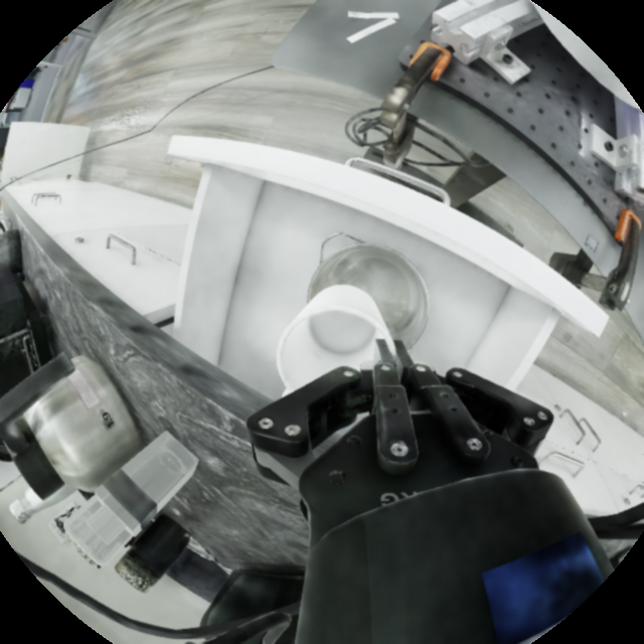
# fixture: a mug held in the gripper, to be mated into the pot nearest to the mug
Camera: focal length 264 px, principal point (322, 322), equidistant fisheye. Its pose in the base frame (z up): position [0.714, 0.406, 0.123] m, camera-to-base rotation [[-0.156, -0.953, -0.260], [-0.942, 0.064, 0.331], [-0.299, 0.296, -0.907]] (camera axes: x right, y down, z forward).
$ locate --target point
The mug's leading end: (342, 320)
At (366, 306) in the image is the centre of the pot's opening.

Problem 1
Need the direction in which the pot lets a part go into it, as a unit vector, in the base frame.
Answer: [0.00, 0.00, -1.00]

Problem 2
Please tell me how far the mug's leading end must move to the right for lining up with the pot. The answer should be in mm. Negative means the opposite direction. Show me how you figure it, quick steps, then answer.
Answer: Leading end at (342, 320), pot at (366, 306)
Gap along the axis ≈ 28.4 mm
Pushed straight in, it lands at (349, 312)
Its miss has a component of 16.6 px to the left
Scale that way ≈ 1.02 px/mm
Offset = 16.6 / 1.02 = 16.3 mm
So: 16.3

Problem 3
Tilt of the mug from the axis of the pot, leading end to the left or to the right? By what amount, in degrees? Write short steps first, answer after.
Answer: Leading end at (342, 320)
50 mm back along its center line: (339, 343)
If it were straight, that would be at (326, 341)
The difference has a component of 12.5 px to the right
At about 1.39 px/mm, that's 12.5 / 1.39 = 9.0 mm
Its back end leans asin(9.0 / 50) = 10° that way, so its leading end points to the left
So: 10 degrees left

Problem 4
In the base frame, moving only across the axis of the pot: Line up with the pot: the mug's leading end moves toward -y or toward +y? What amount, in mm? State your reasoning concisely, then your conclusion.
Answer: Move to the right ≈ 16.3 mm, along [-0.16, -0.99, 0.00]
Move toward the bottom of the picture ≈ -6.8 mm, along [-0.99, 0.16, 0.00]
y: 16.3 × -0.99 + -6.8 × 0.16 = -17.2 mm
So: 17.2 mm -y

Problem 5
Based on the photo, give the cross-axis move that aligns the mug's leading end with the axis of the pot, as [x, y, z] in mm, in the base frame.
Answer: [4.1, -17.2, 0.0]

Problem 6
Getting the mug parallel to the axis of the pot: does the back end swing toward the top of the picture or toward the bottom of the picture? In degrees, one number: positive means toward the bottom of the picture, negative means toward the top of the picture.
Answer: 0

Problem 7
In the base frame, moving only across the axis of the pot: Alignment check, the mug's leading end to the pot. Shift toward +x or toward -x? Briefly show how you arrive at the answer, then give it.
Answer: Move to the right ≈ 16.3 mm, along [-0.16, -0.99, 0.00]
Move toward the bottom of the picture ≈ -6.8 mm, along [-0.99, 0.16, 0.00]
x: 16.3 × -0.16 + -6.8 × -0.99 = 4.1 mm
So: +x

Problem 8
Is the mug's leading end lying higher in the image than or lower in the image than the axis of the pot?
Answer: lower

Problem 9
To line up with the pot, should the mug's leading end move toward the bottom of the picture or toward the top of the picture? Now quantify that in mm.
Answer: 6.8 mm up
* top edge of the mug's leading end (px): (343, 284)
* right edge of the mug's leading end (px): (379, 322)
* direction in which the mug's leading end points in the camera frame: [0.12, -0.32, 0.94]
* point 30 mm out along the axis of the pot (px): (361, 315)
